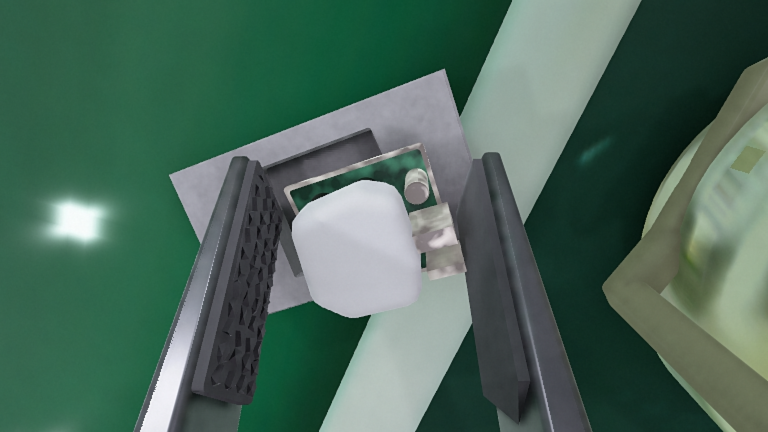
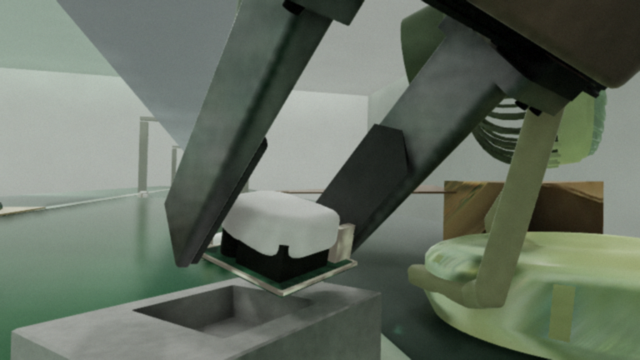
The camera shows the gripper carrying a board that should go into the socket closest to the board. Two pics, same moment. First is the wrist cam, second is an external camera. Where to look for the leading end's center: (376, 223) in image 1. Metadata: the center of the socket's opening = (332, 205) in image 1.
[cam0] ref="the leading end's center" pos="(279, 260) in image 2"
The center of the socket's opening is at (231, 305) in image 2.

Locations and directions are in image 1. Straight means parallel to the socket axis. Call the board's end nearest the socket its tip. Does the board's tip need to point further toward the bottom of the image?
Yes
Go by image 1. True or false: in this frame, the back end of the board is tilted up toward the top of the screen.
False
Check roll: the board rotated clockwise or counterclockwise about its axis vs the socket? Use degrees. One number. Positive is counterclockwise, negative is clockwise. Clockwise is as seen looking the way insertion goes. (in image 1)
-1
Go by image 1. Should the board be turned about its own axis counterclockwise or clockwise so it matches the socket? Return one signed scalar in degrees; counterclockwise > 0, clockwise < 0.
1
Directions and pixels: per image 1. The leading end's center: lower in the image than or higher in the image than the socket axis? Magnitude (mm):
2.7 mm lower
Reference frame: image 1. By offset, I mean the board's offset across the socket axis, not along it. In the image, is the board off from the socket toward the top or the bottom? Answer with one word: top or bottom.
bottom
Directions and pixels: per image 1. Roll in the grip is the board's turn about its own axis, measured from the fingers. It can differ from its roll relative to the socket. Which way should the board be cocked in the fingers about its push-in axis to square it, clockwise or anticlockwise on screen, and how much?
clockwise, 19°
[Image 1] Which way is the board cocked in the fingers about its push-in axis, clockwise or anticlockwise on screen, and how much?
anticlockwise, 19°
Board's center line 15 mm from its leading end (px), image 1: (371, 249)
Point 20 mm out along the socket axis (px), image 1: (316, 218)
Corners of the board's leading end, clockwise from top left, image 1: (284, 186), (428, 138), (464, 258), (336, 291)
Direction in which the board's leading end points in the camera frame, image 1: [0.08, -0.42, 0.91]
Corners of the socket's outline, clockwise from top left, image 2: (130, 310), (236, 284), (321, 301), (223, 339)
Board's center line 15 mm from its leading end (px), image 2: (286, 217)
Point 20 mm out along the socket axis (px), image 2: (232, 242)
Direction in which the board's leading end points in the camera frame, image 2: [-0.15, 0.97, 0.17]
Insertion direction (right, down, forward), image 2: [-0.02, 1.00, -0.01]
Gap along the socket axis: 13.4 mm
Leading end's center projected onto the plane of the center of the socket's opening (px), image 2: (278, 300)
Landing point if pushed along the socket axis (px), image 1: (380, 214)
